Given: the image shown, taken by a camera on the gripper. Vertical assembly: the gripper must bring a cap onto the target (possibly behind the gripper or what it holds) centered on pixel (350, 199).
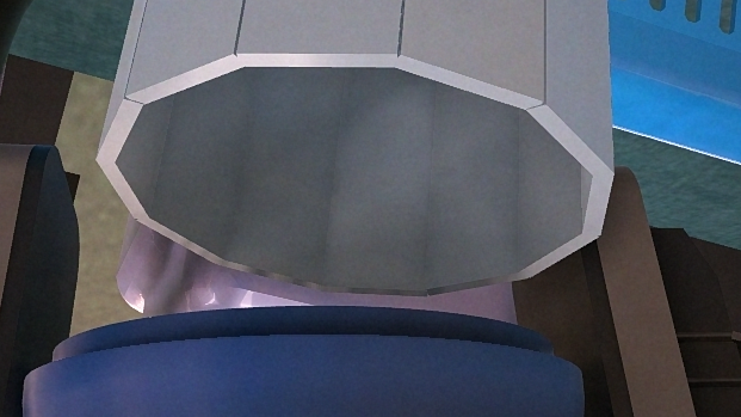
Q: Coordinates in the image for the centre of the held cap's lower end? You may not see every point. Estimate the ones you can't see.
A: (303, 361)

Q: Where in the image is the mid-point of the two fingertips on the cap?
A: (304, 237)

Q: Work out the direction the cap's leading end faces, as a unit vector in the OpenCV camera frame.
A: [-0.01, -0.93, 0.36]

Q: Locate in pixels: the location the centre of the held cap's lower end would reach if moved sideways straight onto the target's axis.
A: (339, 304)

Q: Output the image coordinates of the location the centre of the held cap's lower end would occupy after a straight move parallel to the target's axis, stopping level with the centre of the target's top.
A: (314, 267)

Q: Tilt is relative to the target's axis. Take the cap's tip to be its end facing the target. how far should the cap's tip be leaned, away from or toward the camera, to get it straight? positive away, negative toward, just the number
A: +8°

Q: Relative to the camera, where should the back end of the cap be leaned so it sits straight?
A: Toward the camera

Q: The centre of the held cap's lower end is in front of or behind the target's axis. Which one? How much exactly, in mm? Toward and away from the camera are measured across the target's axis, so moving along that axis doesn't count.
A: 14 mm behind

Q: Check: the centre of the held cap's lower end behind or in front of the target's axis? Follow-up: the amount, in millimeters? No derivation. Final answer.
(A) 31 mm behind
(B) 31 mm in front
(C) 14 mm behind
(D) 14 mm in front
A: C

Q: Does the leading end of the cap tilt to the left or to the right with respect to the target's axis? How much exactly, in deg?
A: 7° left

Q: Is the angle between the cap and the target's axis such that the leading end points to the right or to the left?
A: left
